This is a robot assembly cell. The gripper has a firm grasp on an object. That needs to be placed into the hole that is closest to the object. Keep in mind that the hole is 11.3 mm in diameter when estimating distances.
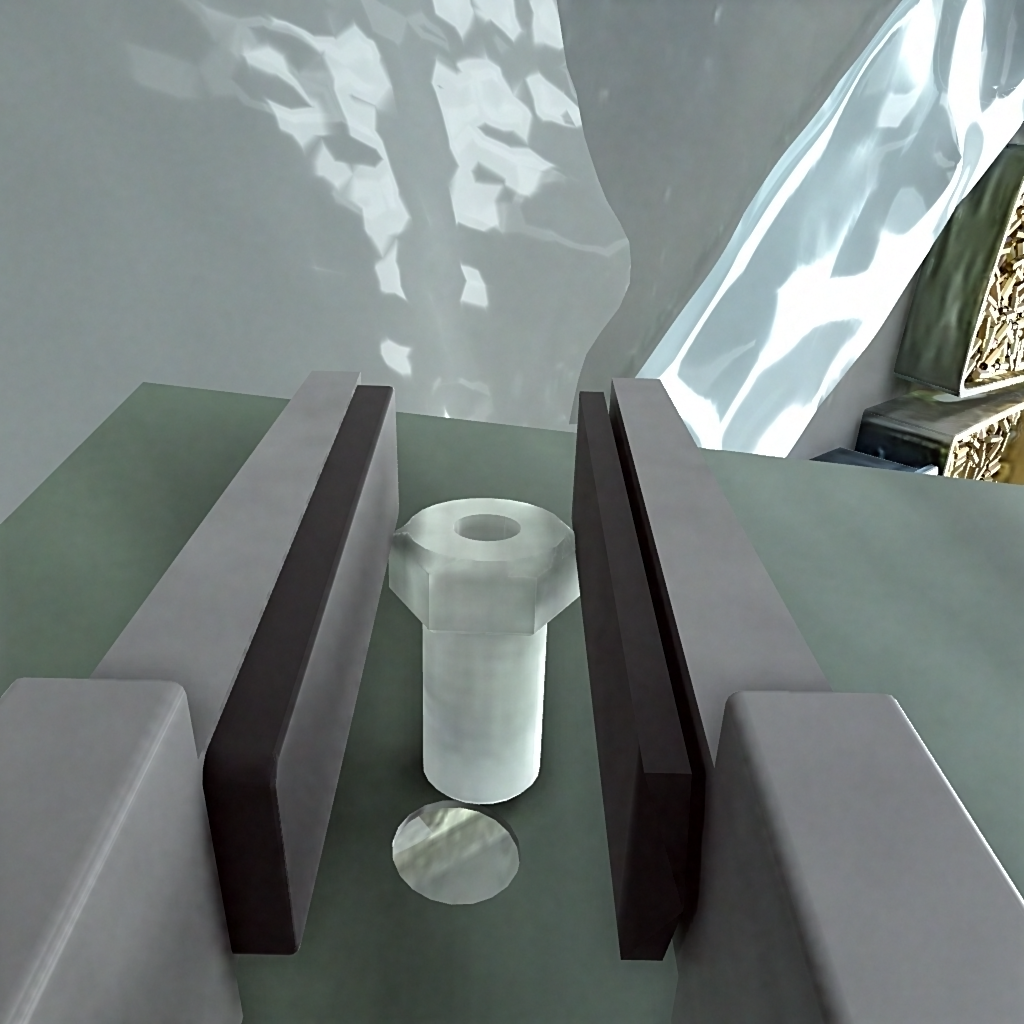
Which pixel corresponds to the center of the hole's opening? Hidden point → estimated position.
[456, 849]

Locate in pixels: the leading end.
[481, 769]

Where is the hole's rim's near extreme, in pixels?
[449, 904]

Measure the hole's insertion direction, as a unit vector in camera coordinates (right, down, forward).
[-0.12, 0.86, 0.49]

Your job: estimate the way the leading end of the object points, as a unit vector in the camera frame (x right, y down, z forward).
[-0.03, 0.92, 0.38]

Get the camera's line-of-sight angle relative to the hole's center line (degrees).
40°

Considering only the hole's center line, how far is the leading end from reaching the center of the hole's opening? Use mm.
2.0 mm

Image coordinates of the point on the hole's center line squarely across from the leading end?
[458, 834]

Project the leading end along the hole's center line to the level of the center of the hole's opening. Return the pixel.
[479, 784]

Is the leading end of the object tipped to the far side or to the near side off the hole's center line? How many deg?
Near side, 7°

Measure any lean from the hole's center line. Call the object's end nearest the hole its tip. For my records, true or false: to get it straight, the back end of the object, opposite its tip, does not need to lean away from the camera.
True

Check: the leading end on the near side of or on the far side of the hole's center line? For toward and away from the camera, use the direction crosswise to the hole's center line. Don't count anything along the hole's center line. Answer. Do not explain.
Far side

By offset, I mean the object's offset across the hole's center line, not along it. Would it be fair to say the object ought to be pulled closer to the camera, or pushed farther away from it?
pulled

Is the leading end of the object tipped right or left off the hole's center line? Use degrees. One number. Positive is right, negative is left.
5

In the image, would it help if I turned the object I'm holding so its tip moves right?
No
